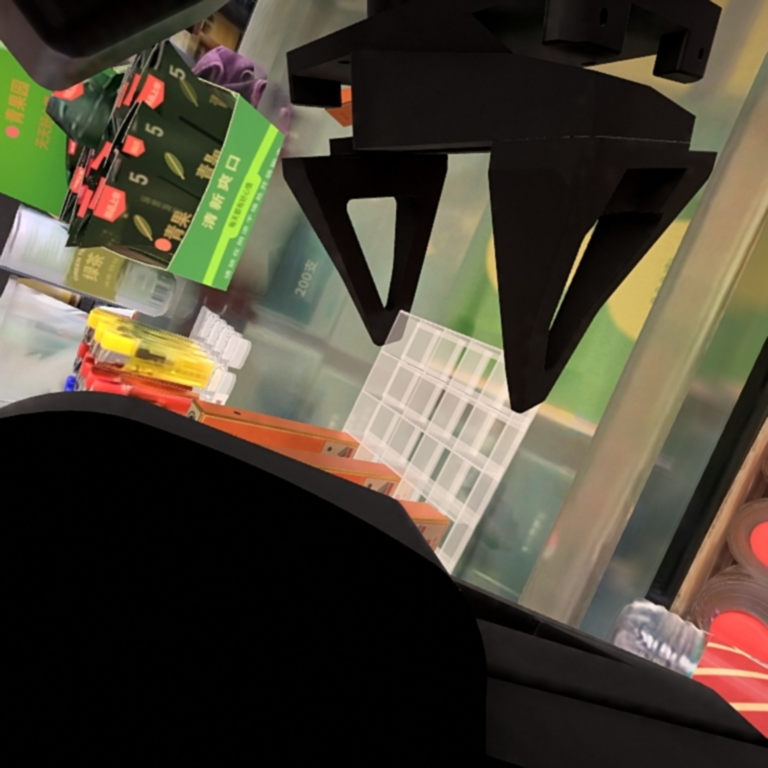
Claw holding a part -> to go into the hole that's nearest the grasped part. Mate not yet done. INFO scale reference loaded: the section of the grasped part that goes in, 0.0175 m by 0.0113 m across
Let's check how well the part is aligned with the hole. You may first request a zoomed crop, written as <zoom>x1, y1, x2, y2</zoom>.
<zoom>370, 440, 520, 590</zoom>
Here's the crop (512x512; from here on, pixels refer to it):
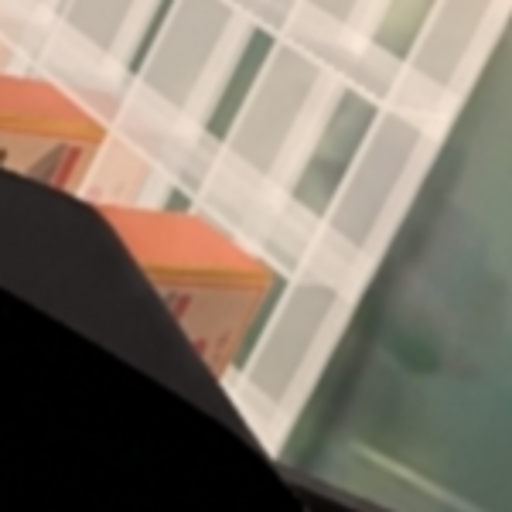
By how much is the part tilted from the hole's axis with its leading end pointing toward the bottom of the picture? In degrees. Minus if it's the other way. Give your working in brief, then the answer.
Leading end at [197, 318]
10 mm back along its center line: [141, 317]
If it were straight, that would be at [135, 319]
The difference has a component of 1.2 px toward the top of the picture
At about 11.05 px/mm, that's 1.2 / 11.05 = 0.1 mm
Its back end leans asin(0.1 / 10) = 1° that way, so its leading end points toward the bottom of the picture
So: 1
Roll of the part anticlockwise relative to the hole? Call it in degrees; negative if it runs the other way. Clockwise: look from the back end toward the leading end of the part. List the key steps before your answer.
Across its leading end, its midline runs from [158, 394] to [236, 242]
Matched to the hole, that would run from [156, 392] to [238, 244]
So it's rolled about 2° anticlockwise
So: 2
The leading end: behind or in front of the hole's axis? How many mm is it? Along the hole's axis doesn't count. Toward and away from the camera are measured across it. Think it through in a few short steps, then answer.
Leading end at [197, 318], hole at [200, 321]
Gap along the axis ≈ 1.0 mm
Pushed straight in, it lands at [203, 318]
Its miss has a component of 2.6 px toward the viewer
Scale that way ≈ 8.01 px/mm
Offset = 2.6 / 8.01 = 0.3 mm
So: 0.3 mm in front
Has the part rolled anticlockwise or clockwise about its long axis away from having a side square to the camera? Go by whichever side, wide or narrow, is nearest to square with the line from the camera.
Clockwise
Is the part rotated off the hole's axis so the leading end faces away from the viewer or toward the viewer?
Away
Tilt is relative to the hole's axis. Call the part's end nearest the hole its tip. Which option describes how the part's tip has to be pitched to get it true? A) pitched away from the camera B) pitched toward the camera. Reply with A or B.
B
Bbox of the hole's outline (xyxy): [119, 206, 288, 442]
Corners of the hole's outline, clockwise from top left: [197, 206], [288, 281], [203, 442], [119, 358]
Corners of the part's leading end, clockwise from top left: [196, 212], [278, 274], [198, 430], [119, 360]
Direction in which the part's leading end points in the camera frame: [0.61, 0.27, 0.74]
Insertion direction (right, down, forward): [0.66, 0.25, 0.71]
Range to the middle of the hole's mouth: 15.6 cm
